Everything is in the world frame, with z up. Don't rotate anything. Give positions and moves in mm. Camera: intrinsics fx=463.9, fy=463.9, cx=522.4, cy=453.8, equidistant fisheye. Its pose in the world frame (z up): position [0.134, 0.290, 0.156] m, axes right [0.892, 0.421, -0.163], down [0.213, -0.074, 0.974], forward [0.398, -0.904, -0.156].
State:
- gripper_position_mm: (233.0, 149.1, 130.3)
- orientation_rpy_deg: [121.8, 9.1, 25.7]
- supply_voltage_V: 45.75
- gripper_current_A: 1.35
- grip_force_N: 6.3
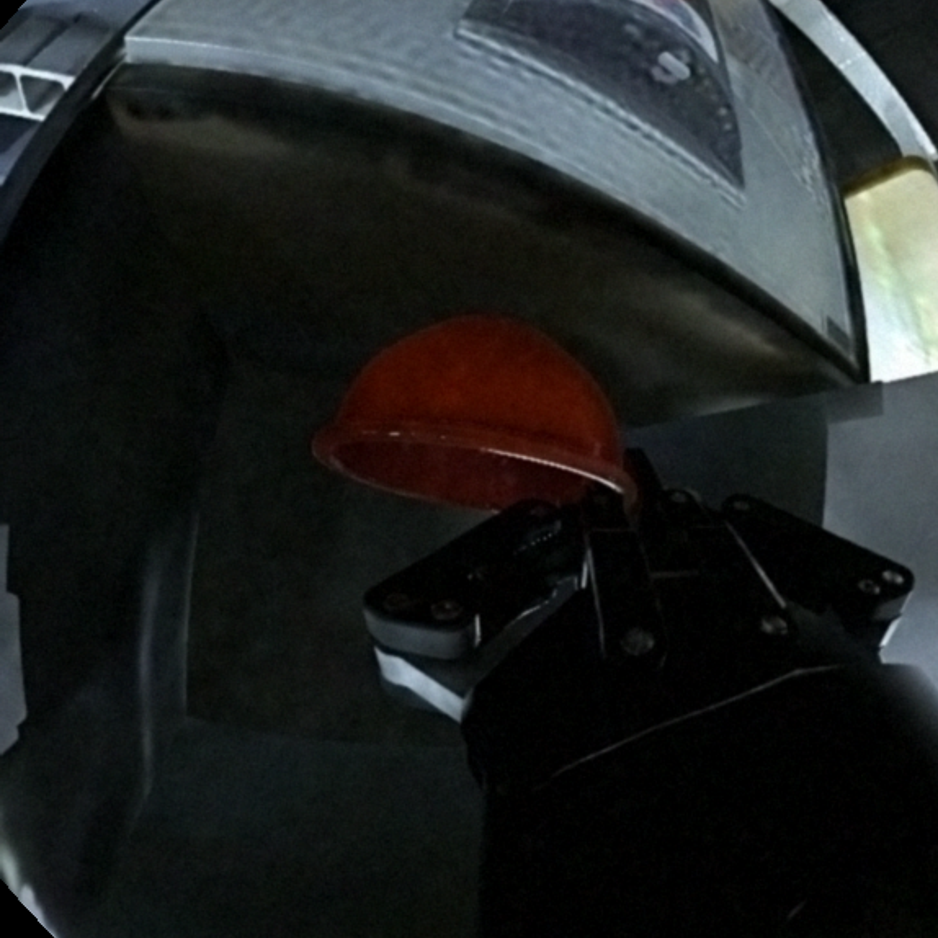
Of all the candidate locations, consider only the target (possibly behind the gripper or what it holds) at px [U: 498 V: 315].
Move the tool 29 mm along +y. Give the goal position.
(233.0, 178.1, 130.3)

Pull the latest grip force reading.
6.3 N
